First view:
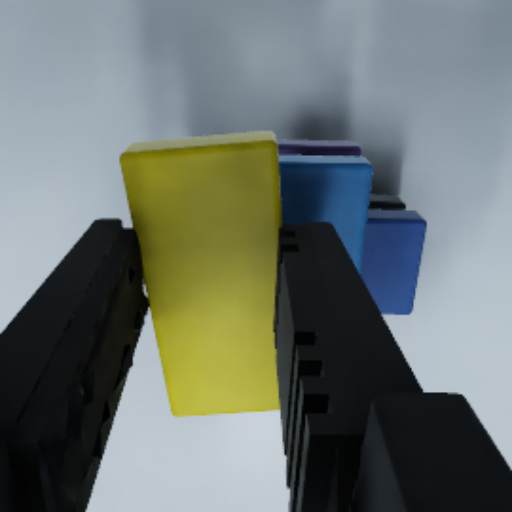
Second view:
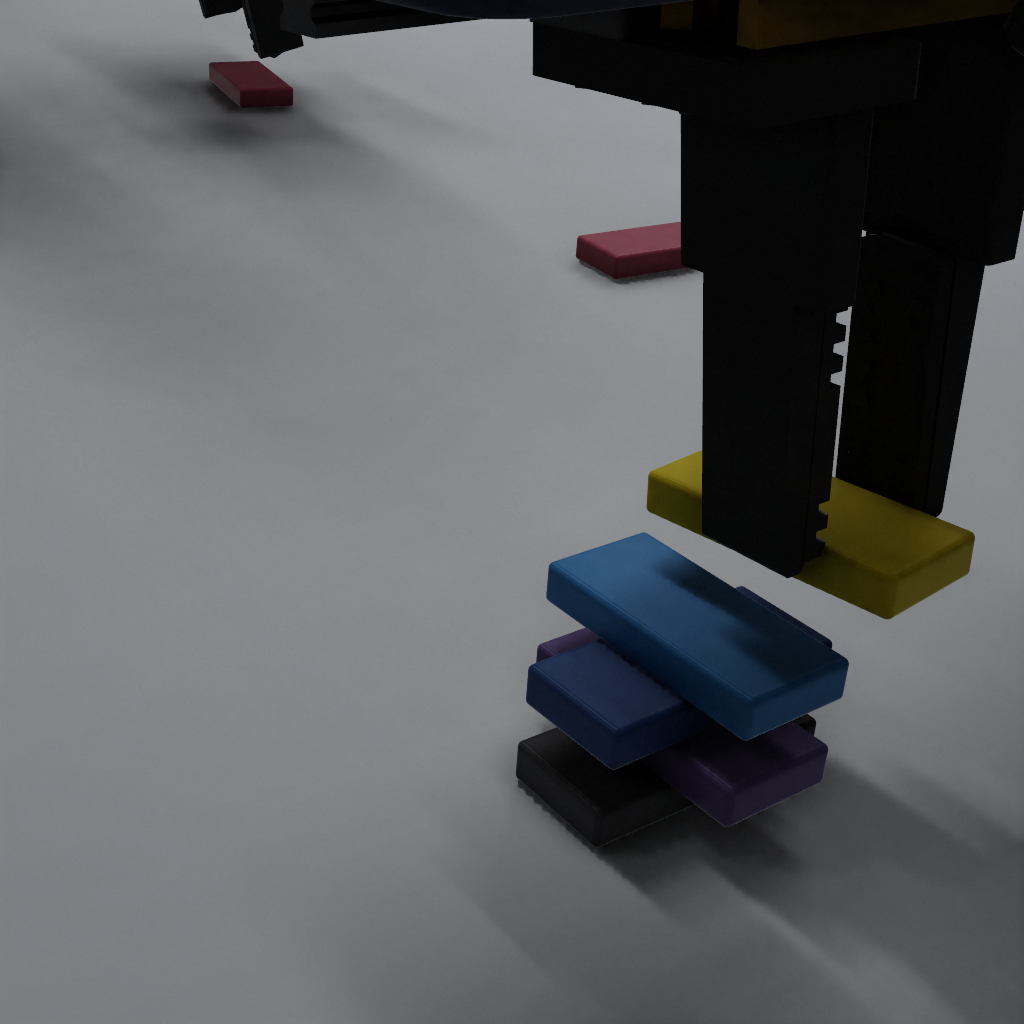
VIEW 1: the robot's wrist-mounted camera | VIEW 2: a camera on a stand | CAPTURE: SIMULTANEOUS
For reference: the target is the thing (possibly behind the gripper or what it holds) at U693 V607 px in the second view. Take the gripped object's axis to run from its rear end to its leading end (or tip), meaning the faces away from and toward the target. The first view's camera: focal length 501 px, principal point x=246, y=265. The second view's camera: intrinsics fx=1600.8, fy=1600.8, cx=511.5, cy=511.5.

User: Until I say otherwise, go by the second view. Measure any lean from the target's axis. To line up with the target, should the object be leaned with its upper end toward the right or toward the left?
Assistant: Its upper end should be leaned toward the right.
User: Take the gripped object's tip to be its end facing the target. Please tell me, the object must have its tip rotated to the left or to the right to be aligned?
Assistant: To the left.
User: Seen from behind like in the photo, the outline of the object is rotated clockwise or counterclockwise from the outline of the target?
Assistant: counterclockwise
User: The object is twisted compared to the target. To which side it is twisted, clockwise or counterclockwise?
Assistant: Counterclockwise
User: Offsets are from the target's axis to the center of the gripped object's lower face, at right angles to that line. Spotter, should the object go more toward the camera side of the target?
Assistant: Yes
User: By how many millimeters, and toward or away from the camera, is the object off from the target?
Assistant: 6.5 mm away from the camera.
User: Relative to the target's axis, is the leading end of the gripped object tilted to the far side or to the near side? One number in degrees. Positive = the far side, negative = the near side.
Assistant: -1
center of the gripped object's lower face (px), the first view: x=219, y=277
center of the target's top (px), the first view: x=303, y=286
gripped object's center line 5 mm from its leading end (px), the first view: x=217, y=294
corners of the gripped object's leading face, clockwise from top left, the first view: x=127, y=141, x=275, y=128, x=290, y=383, x=176, y=391
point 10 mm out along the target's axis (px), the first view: x=308, y=315
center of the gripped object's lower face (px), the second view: x=801, y=542
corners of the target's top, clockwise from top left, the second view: x=544, y=560, x=645, y=527, x=855, y=659, x=751, y=703
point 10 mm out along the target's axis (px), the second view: x=701, y=546
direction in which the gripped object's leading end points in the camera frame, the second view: [-0.02, 0.89, 0.45]
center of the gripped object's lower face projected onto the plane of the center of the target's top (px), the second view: x=791, y=600
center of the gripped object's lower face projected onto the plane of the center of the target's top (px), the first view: x=223, y=252
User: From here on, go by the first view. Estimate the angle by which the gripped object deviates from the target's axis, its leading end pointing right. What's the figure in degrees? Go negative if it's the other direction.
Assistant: -1
